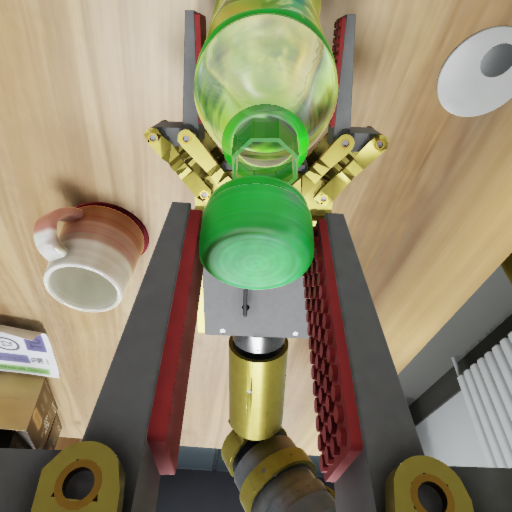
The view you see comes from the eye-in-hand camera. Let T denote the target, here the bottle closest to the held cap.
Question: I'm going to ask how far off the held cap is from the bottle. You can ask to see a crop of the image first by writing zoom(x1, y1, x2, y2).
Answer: zoom(130, 0, 430, 300)
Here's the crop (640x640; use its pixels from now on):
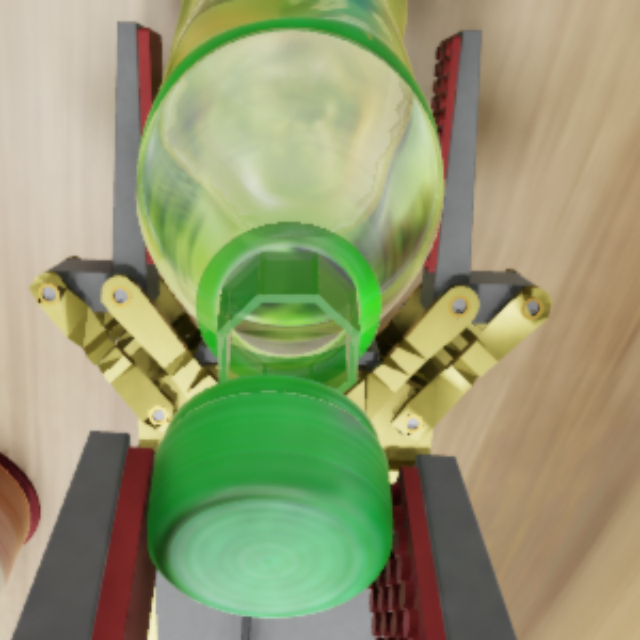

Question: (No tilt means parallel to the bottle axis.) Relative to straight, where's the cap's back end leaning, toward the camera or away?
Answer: It's leaning away from the camera.

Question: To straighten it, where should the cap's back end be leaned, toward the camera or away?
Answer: It should be leaned toward the camera.

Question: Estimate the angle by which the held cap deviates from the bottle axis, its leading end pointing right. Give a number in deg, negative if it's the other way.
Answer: 0

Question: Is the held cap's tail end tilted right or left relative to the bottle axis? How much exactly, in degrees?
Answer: 0°

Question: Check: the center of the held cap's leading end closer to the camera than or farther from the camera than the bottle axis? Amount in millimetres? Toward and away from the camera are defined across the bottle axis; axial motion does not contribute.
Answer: closer, 7.2 mm

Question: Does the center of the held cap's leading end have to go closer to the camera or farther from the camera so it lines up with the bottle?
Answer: farther
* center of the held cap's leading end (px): x=271, y=454
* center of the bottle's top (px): x=287, y=358
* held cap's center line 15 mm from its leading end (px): x=268, y=547
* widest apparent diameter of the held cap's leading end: 216 px
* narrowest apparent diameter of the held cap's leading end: 149 px
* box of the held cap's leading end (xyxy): [163, 372, 379, 521]
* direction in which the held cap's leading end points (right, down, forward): [0.02, -0.80, 0.60]
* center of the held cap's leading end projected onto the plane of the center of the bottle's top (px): x=275, y=319
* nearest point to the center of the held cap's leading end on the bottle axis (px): x=286, y=495
